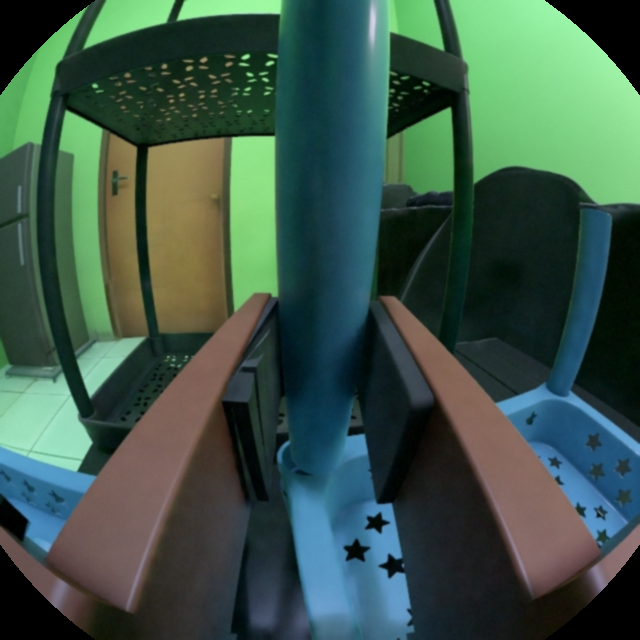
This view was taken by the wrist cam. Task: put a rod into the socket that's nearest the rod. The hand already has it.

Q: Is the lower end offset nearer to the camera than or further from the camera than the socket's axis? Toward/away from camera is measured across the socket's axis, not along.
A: Nearer
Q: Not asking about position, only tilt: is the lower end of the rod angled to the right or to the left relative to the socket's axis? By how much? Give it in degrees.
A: Left, 1 degree
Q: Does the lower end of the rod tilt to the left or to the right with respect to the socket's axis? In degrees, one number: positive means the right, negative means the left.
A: -1
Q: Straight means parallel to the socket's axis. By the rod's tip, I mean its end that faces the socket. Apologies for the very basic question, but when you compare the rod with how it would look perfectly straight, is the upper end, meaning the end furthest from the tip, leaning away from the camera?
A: No
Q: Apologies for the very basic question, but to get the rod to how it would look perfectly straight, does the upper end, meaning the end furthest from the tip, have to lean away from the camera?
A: Yes
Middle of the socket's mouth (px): (306, 455)
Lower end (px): (316, 454)
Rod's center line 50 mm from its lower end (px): (322, 326)
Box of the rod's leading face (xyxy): [291, 434, 342, 476]
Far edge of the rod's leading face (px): (316, 434)
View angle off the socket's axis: 42 degrees
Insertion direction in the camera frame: [-0.02, 0.94, 0.33]
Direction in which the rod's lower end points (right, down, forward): [-0.03, 0.88, 0.46]
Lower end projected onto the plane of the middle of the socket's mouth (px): (316, 472)
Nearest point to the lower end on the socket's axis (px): (306, 437)
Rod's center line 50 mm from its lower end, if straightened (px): (319, 314)
